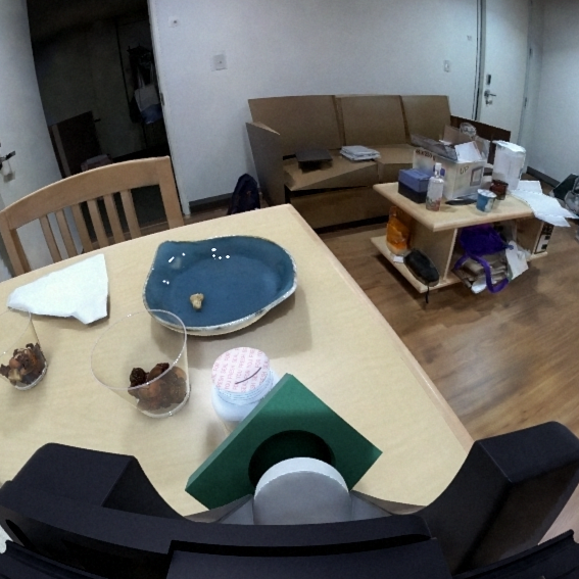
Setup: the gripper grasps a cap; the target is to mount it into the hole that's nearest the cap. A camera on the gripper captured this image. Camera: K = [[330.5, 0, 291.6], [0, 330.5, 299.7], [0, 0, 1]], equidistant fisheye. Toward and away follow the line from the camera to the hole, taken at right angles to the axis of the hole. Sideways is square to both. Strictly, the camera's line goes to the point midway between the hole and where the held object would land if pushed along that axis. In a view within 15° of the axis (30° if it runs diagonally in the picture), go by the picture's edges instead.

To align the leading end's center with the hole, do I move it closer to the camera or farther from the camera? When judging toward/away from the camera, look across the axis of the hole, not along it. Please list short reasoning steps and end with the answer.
Leading end at (301, 498), hole at (293, 471)
Gap along the axis ≈ 15.2 mm
Pushed straight in, it lands at (295, 487)
Its miss has a component of 14.9 px farther from the camera
Scale that way ≈ 1.71 px/mm
Offset = 14.9 / 1.71 = 8.7 mm
Answer: closer
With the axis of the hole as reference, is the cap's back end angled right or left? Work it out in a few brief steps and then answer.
Leading end at (301, 498)
10 mm back along its center line: (302, 508)
If it were straight, that would be at (306, 507)
The difference has a component of 3.8 px left
At about 2.21 px/mm, that's 3.8 / 2.21 = 1.7 mm
Its back end leans asin(1.7 / 10) = 10° that way, so its leading end points right
Answer: left
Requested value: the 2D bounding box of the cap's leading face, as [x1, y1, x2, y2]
[255, 457, 347, 535]
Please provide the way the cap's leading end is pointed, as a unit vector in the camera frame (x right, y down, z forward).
[0.00, 0.14, 0.99]
